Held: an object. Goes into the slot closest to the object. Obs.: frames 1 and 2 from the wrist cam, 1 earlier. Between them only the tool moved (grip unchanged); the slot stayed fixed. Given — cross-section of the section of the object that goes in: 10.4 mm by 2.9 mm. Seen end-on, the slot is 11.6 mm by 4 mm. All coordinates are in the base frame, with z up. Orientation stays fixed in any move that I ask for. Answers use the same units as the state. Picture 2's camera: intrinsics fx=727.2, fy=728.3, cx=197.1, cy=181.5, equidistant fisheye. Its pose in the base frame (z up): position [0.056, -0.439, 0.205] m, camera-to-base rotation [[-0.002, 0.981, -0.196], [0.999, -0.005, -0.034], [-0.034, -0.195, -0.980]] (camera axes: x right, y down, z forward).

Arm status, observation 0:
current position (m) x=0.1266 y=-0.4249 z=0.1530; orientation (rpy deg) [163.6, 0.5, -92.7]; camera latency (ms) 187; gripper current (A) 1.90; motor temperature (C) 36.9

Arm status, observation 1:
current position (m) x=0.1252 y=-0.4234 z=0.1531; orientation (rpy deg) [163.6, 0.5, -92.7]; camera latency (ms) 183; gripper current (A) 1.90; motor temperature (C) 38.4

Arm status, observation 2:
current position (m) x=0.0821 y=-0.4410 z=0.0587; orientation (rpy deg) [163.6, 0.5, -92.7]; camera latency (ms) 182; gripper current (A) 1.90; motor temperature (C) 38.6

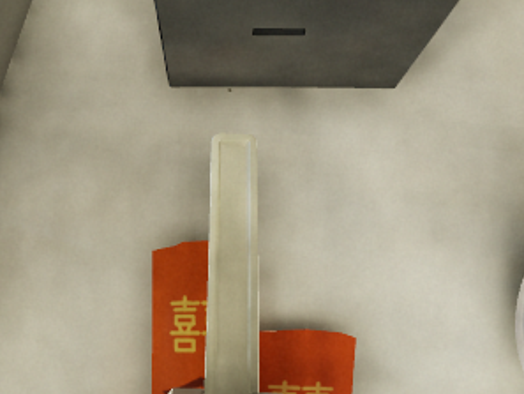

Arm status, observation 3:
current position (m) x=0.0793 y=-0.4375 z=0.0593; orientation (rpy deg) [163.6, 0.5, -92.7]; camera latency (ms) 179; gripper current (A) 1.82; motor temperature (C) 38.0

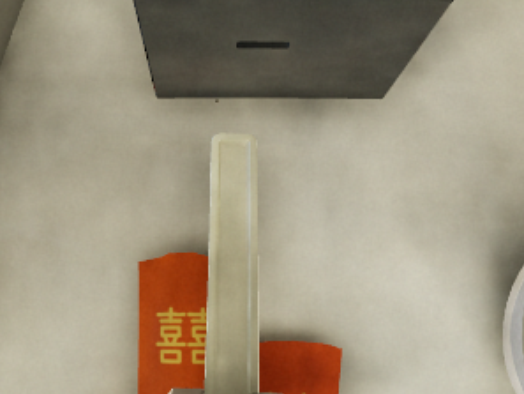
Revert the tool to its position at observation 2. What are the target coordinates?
x=0.0821 y=-0.4410 z=0.0587

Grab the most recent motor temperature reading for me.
38.0 C
